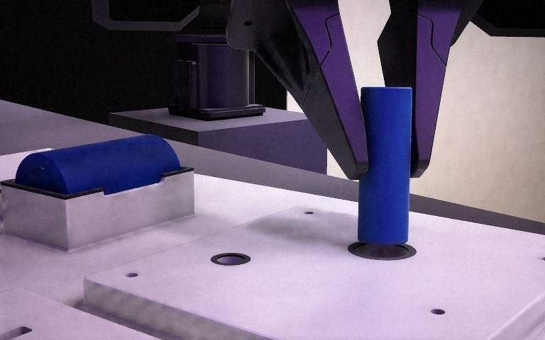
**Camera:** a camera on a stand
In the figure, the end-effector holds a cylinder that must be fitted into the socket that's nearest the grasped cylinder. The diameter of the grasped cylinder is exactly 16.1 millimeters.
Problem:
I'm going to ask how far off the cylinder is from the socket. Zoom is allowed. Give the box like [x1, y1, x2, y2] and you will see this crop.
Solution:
[190, 70, 460, 340]
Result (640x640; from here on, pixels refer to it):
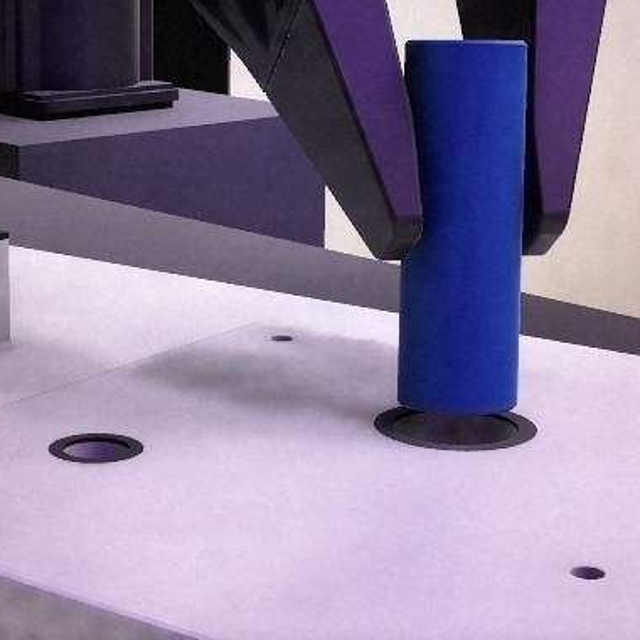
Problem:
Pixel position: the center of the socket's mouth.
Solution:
(455, 425)
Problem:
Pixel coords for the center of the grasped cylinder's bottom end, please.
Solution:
(456, 404)
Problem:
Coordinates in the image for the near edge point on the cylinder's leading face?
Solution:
(456, 415)
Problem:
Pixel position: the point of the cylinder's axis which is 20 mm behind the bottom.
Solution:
(460, 258)
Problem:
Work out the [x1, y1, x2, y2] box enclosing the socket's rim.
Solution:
[392, 407, 518, 445]
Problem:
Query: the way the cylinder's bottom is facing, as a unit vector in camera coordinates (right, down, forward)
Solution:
[-0.01, 1.00, 0.09]
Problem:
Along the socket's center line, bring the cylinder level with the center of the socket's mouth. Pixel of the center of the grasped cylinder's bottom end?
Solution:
(456, 426)
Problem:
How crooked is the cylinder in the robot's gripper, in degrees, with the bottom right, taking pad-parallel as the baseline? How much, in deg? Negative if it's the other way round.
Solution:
-0.5
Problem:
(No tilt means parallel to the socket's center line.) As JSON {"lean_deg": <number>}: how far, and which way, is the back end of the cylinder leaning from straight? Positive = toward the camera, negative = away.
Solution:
{"lean_deg": -6.3}
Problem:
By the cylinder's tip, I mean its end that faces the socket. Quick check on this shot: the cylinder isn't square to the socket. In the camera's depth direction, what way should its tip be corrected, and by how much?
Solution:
Away from the camera, 6.3°
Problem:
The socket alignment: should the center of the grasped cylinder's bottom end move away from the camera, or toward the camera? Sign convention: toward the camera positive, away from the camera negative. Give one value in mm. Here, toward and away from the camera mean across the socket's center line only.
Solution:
-0.4
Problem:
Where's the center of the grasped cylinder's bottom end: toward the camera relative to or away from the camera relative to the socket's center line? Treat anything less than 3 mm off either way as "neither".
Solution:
neither
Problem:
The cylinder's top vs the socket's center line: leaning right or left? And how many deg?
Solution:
0.6 deg left
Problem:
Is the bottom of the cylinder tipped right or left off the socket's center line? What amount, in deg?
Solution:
0.6 deg right
